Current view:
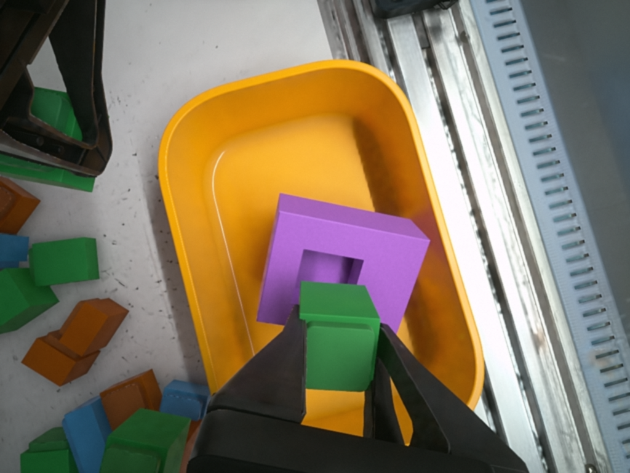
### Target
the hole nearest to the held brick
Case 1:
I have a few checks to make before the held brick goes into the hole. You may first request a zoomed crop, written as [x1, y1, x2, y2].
[230, 200, 440, 410]
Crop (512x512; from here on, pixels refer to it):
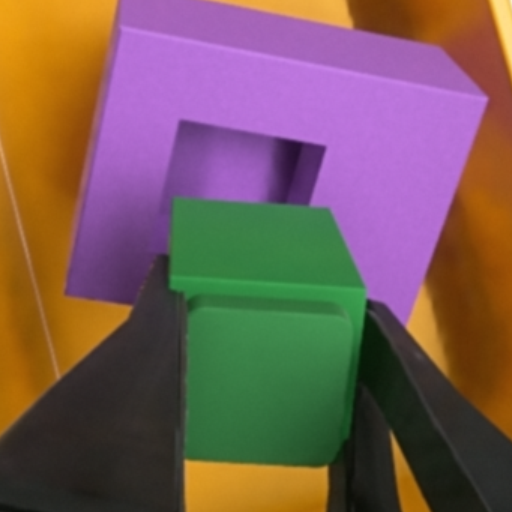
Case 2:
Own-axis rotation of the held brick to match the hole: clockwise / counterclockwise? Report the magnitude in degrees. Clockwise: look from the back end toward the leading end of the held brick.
clockwise, 8°
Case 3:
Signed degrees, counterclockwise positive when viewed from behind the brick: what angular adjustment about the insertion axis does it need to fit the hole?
-8
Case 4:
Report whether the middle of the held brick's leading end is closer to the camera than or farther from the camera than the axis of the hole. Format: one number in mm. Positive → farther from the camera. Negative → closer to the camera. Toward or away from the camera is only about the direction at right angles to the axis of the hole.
2.8
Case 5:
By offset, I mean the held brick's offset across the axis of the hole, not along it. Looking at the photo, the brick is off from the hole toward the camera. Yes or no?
No
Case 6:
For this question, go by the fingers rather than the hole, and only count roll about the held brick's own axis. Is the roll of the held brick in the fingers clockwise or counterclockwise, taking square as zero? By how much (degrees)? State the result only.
counterclockwise, 9°
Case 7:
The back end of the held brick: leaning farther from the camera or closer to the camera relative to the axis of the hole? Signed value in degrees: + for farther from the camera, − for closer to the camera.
-9
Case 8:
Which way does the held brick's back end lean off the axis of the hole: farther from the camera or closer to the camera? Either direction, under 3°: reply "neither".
closer
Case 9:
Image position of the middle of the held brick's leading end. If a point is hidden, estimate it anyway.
(244, 276)
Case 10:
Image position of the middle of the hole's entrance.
(236, 199)
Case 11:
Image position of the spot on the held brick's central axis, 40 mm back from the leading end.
(260, 379)
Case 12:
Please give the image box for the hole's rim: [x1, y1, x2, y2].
[147, 118, 327, 273]
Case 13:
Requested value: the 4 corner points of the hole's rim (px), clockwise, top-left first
(179, 118), (327, 145), (288, 273), (147, 251)
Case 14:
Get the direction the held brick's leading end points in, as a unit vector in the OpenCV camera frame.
[-0.03, -0.22, 0.98]
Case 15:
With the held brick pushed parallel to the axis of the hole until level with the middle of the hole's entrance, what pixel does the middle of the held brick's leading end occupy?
(231, 211)
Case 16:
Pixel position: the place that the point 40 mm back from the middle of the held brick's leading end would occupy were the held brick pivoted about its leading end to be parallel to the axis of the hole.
(272, 412)
